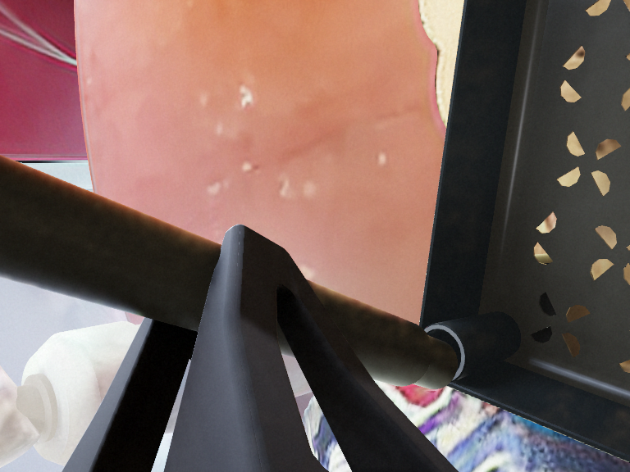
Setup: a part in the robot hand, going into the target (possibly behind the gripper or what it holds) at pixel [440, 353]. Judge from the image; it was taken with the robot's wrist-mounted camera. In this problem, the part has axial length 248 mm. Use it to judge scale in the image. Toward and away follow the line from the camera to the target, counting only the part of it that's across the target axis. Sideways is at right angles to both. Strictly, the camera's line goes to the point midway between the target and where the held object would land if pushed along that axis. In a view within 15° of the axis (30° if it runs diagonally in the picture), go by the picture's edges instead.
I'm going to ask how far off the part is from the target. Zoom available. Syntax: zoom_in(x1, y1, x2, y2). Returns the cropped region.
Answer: zoom_in(310, 222, 560, 472)
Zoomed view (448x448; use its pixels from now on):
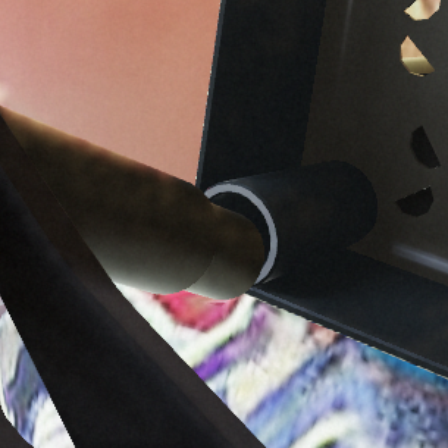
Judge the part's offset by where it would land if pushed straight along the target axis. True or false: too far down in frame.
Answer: True
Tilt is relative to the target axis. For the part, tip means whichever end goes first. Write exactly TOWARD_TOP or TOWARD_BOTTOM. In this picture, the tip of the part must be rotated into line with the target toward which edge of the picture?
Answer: TOWARD_TOP
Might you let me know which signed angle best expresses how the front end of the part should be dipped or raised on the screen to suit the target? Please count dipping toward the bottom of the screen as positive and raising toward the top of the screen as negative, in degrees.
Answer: -18°
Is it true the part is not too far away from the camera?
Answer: Yes
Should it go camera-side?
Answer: No.
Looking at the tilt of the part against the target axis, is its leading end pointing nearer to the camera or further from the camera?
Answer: Further
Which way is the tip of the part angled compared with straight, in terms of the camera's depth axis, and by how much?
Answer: Away from the camera, 12°
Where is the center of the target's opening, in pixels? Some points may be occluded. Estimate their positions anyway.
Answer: [233, 235]
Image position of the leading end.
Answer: [226, 256]
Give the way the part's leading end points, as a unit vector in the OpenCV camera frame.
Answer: [0.61, 0.30, 0.73]
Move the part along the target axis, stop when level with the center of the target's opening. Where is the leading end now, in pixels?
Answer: [274, 240]
